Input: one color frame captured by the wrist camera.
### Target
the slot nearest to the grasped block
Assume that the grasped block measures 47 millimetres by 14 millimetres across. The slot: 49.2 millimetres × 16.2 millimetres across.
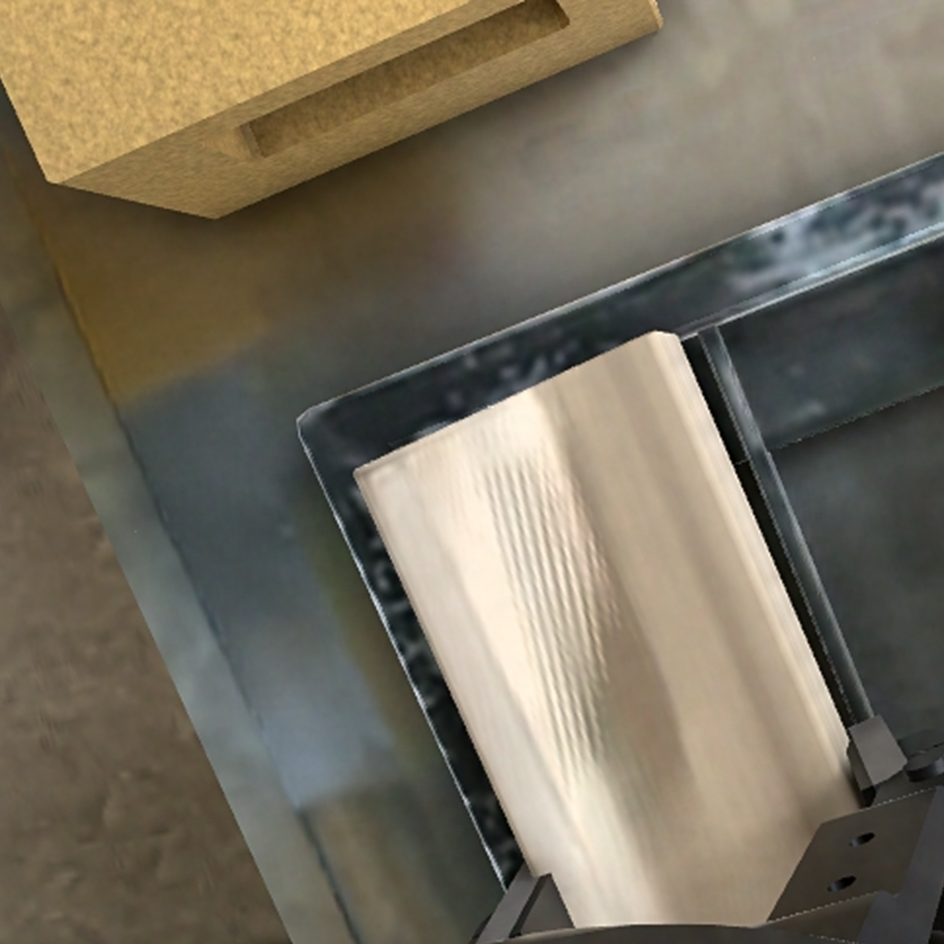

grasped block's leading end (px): [514, 402]
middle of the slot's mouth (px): [391, 82]
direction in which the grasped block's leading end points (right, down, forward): [-0.39, -0.92, -0.06]
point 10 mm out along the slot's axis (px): [421, 156]
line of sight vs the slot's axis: 73 degrees
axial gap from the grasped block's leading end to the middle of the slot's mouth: 44.5 mm
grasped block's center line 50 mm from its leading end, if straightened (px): [648, 731]
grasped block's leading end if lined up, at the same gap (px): [520, 400]
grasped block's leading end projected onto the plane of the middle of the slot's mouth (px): [385, 84]
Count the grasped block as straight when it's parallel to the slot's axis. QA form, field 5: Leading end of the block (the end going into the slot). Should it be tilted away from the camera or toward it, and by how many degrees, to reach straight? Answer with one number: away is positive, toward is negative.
-5°
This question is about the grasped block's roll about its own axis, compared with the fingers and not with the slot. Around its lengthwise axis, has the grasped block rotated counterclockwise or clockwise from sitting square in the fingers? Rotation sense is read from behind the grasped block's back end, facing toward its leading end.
counterclockwise
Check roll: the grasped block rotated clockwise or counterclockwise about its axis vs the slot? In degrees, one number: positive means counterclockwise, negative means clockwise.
+6
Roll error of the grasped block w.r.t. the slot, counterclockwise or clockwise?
counterclockwise
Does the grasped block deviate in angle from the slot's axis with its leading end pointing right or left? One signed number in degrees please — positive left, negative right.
+1
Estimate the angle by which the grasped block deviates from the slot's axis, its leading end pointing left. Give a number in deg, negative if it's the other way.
+1
